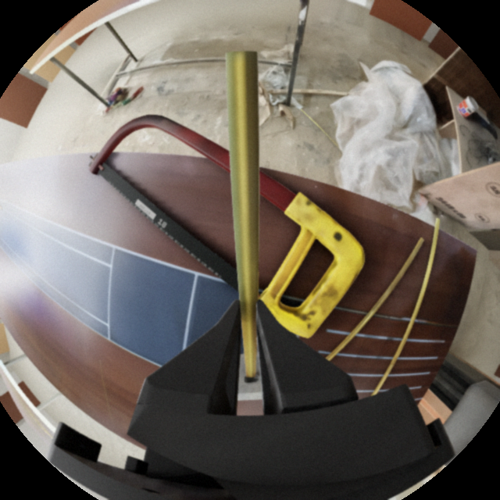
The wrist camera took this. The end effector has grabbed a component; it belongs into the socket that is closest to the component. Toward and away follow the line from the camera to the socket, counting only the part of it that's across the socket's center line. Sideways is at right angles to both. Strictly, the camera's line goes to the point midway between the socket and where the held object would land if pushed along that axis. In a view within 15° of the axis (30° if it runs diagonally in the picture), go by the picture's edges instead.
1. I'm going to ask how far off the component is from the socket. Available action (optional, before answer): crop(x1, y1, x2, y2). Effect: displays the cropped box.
crop(200, 310, 300, 410)
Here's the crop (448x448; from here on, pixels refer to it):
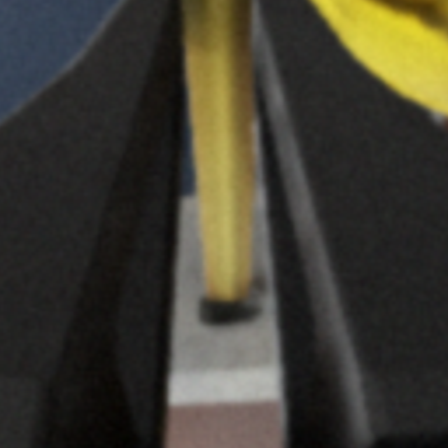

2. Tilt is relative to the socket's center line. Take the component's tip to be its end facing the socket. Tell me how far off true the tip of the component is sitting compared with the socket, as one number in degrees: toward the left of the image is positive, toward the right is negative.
6.9°

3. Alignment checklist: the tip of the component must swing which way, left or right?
right

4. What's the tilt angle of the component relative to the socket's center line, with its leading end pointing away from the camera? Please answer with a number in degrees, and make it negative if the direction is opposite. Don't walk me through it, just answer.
15.2

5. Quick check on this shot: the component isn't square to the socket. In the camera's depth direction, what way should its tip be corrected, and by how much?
Toward the camera, 15.2°

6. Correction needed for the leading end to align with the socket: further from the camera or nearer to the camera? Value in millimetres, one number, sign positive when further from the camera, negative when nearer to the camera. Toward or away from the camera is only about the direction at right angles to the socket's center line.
-3.1

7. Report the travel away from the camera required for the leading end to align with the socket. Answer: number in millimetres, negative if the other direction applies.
-3.1

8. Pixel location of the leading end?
[228, 291]

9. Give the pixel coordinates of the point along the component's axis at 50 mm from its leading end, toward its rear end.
[225, 215]

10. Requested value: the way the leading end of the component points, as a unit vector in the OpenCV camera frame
[0.01, 0.80, 0.59]

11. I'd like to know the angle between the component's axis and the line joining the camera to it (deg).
18.0°

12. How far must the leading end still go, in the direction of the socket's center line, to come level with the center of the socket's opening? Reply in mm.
1.9 mm

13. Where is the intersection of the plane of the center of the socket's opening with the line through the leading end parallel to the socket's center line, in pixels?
[229, 295]

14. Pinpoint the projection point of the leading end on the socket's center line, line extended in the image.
[228, 303]

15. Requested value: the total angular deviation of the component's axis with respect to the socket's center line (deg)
16.7°
